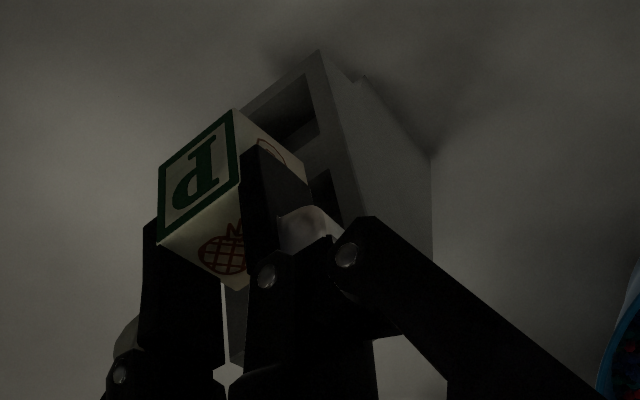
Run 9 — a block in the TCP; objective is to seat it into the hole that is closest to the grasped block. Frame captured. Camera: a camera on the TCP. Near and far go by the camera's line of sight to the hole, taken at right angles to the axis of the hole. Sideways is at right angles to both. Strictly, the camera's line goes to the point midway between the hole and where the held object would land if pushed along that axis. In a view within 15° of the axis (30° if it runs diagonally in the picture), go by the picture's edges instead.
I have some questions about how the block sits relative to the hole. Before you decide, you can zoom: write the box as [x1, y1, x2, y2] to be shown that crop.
[110, 100, 380, 370]
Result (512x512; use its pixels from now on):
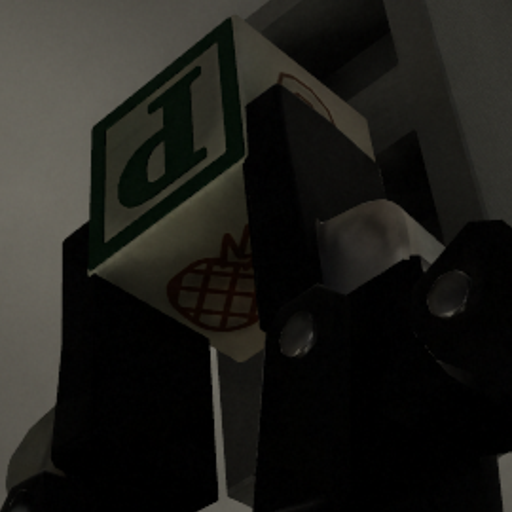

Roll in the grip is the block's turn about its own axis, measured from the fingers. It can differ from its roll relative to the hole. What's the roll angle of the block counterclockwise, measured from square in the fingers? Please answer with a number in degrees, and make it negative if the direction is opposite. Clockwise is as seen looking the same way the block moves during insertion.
0.0

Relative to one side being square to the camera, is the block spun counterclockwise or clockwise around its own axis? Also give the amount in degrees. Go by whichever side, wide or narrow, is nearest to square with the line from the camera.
Clockwise, 32.9°

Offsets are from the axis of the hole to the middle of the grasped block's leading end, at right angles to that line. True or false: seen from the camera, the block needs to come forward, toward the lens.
True

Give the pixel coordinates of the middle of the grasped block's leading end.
[307, 239]

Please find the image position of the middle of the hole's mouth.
[346, 263]

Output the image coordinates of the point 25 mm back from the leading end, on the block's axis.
[185, 156]

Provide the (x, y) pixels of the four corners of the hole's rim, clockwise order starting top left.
[255, 238], [415, 127], [457, 292], [273, 407]

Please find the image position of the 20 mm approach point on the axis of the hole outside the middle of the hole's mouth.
[255, 199]

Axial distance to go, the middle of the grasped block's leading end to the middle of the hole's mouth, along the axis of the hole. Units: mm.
6 mm

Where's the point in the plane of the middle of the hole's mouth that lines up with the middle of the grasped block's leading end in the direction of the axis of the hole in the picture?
[334, 258]

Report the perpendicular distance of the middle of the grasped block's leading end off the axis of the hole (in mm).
3 mm
